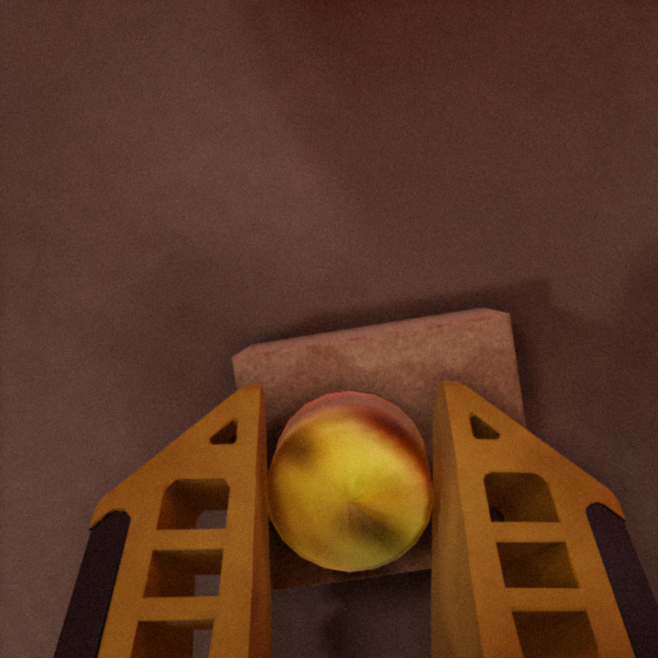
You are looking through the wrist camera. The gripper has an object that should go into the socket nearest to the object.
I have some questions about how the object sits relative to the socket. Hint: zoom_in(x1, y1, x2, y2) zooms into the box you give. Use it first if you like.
zoom_in(200, 260, 550, 610)
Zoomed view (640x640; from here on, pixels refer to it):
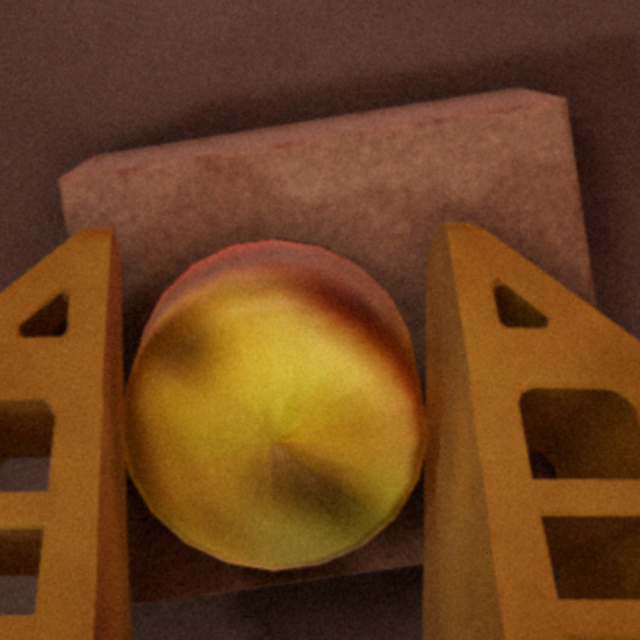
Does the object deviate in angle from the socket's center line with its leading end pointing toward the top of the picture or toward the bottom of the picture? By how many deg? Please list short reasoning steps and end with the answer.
Leading end at (276, 370)
10 mm back along its center line: (274, 411)
If it were straight, that would be at (275, 396)
The difference has a component of 15.3 px toward the bottom of the picture
At about 9.39 px/mm, that's 15.3 / 9.39 = 1.6 mm
Its tail end leans asin(1.6 / 10) = 9° that way, so its leading end points toward the top of the picture
=> up, 9°
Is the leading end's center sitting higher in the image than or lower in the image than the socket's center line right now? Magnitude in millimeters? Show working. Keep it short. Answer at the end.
Leading end at (276, 370), socket at (278, 369)
Gap along the axis ≈ 10.4 mm
Pushed straight in, it lands at (276, 347)
Its miss has a component of 22.1 px toward the top of the picture
Scale that way ≈ 8.16 px/mm
Offset = 22.1 / 8.16 = 2.7 mm
=> higher, 2.7 mm
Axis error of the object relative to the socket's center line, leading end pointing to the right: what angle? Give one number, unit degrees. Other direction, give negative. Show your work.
Leading end at (276, 370)
10 mm back along its center line: (274, 411)
If it were straight, that would be at (275, 396)
The difference has a component of 1.7 px to the left
At about 9.58 px/mm, that's 1.7 / 9.58 = 0.2 mm
Its tail end leans asin(0.2 / 10) = 1° that way, so its leading end points to the right
=> 1
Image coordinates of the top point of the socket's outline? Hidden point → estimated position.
(278, 238)
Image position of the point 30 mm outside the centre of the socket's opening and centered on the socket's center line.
(278, 452)
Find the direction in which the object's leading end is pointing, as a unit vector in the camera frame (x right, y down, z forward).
[0.05, -0.23, 0.97]
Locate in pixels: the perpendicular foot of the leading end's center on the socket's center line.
(278, 394)
